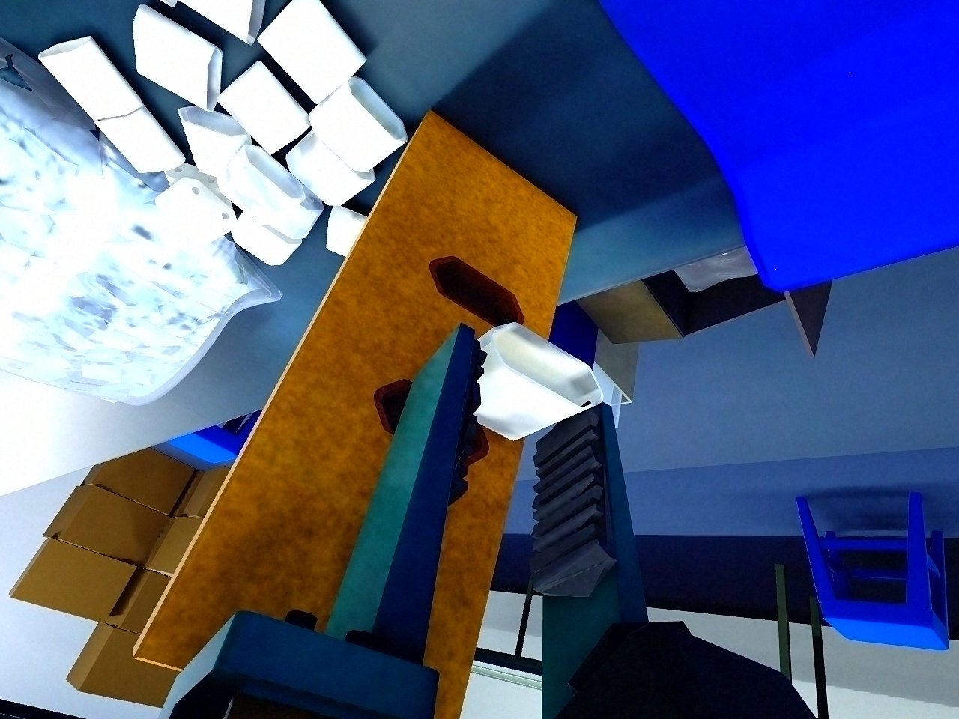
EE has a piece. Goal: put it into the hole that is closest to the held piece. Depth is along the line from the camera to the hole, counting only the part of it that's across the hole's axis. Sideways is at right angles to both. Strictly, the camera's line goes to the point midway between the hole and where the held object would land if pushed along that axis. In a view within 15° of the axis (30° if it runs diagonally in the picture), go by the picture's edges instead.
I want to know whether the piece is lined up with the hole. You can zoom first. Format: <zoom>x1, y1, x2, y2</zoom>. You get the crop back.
<zoom>270, 270, 560, 560</zoom>
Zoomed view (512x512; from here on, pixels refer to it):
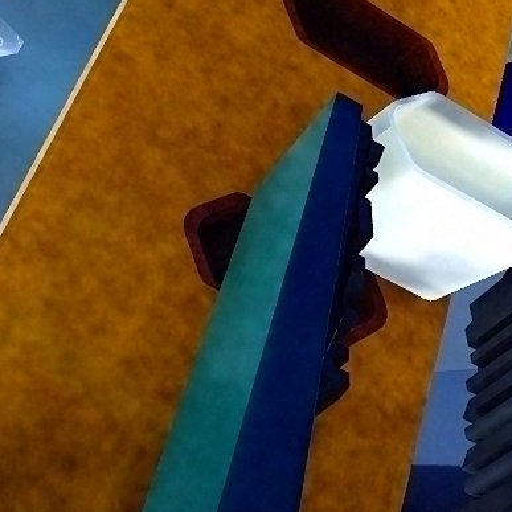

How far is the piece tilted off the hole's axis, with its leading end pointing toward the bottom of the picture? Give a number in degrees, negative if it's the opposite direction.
0.7

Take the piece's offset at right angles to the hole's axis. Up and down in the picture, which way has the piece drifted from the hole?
Down

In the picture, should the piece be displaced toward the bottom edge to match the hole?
No
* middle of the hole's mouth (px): (290, 270)
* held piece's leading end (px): (378, 236)
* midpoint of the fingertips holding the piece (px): (429, 220)
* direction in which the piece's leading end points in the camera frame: [-0.50, 0.36, 0.78]
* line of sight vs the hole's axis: 30.6 degrees
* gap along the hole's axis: 29.7 mm
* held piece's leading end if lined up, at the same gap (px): (369, 224)
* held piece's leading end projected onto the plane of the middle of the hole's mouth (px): (297, 280)
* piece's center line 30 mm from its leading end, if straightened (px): (489, 175)
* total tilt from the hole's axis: 0.7 degrees
